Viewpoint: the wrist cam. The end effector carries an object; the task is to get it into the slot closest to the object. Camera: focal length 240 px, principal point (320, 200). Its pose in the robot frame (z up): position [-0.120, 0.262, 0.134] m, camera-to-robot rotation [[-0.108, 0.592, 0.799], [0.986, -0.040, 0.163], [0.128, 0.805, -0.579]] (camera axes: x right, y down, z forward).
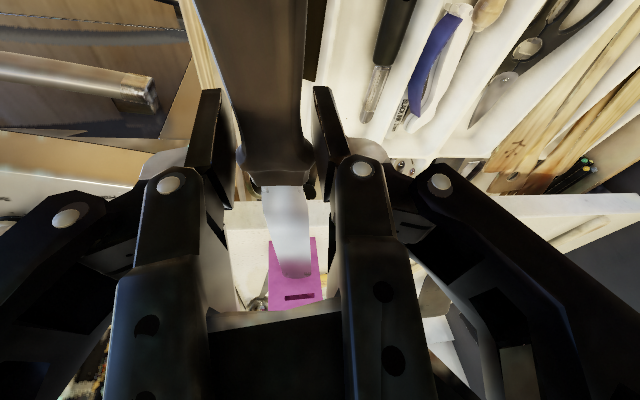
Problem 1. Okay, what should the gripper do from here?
Roll the object 4° counterclockwise, as seen from its back end. Move the object 13 mm closer to the camera. Then slide it straight in.
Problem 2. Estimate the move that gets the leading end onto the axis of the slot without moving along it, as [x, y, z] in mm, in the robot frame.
[0.0, 0.9, 13.0]
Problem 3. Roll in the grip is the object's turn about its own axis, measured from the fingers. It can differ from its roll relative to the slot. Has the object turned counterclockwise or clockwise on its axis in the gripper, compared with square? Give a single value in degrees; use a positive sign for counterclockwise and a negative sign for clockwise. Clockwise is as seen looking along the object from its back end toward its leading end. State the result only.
-6
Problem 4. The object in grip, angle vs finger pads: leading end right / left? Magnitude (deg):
Right, 1°
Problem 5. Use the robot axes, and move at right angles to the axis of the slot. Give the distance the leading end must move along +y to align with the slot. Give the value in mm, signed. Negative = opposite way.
1
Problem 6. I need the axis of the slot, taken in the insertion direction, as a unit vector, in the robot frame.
[1.00, 0.05, 0.00]
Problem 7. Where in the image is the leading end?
(297, 278)
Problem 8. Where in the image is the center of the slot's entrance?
(299, 296)
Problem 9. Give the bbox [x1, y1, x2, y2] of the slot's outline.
[284, 292, 314, 300]
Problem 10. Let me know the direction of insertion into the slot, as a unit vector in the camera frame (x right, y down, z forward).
[-0.05, 0.59, 0.81]
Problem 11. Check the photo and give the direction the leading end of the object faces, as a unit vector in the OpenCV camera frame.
[-0.03, 0.59, 0.81]
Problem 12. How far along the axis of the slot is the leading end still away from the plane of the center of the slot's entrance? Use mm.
Hard to tell from nearly end-on: probably 16 to 44 mm. A look from the side would help.
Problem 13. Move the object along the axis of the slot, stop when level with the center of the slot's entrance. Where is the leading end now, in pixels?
(298, 284)
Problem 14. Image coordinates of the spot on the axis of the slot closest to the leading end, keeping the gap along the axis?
(299, 291)
